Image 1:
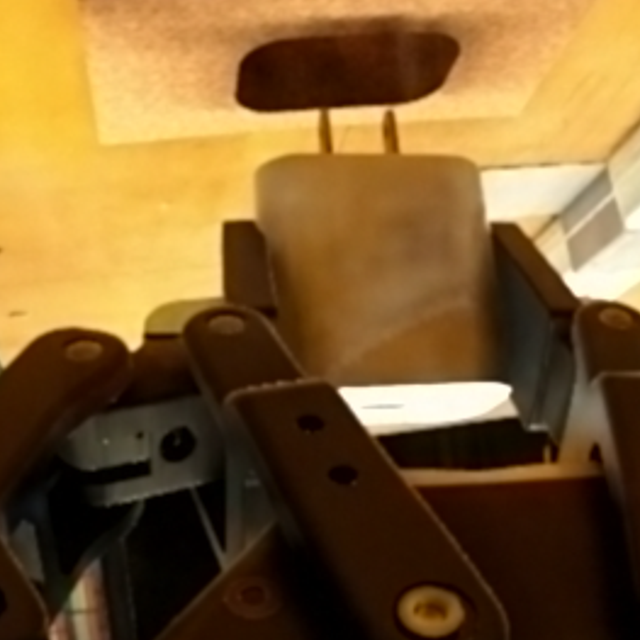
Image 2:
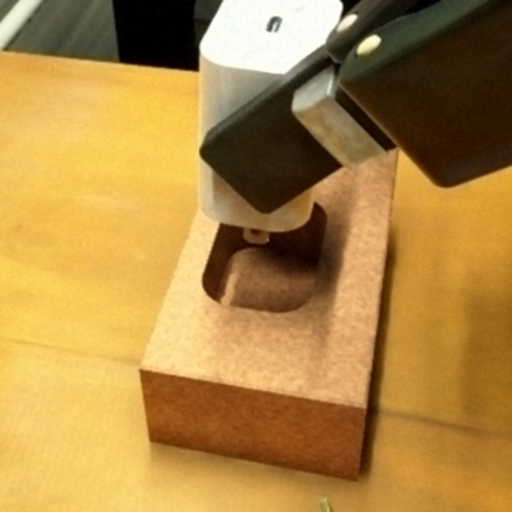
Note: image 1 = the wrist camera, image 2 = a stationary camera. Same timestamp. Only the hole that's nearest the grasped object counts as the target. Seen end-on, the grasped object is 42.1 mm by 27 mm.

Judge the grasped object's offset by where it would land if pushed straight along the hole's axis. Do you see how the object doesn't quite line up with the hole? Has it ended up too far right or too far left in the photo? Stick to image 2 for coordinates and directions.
It's ended up too far left.
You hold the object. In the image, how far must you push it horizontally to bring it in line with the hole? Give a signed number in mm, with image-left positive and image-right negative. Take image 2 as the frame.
-1.5 mm
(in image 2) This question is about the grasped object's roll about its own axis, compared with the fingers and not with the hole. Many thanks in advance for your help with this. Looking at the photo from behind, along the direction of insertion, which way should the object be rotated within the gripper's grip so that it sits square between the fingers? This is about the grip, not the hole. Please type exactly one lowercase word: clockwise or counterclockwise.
counterclockwise
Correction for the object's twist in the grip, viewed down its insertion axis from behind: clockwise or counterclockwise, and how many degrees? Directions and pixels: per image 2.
Counterclockwise 2°
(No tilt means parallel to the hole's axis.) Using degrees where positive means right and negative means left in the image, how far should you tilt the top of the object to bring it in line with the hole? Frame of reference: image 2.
-3°
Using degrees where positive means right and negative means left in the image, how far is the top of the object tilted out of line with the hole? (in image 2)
3°
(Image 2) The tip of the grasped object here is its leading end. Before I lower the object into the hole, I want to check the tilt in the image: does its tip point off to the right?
No
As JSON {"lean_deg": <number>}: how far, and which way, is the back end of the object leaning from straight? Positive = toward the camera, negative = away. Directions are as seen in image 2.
{"lean_deg": -5}
